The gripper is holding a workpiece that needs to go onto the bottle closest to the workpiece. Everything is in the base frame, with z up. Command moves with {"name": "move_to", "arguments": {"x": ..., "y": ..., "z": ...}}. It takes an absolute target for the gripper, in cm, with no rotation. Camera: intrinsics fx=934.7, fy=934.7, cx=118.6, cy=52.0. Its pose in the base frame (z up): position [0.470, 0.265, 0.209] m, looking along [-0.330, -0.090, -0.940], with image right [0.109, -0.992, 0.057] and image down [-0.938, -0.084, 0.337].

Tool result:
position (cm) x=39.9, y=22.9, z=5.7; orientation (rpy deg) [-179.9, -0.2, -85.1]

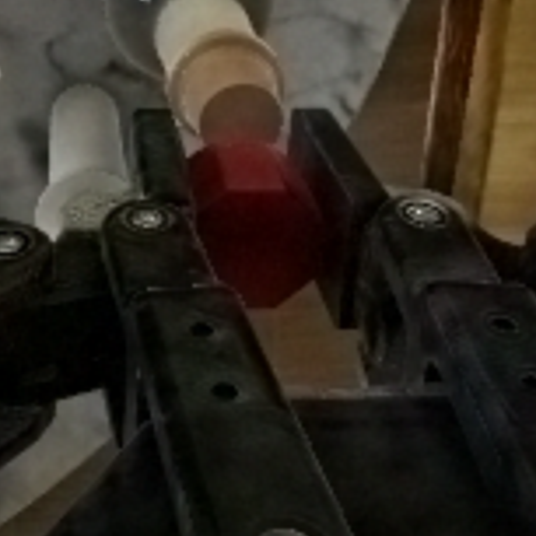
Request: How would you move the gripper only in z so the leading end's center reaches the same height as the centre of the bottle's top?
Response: {"name": "move_to", "arguments": {"x": 39.9, "y": 22.9, "z": 2.3}}
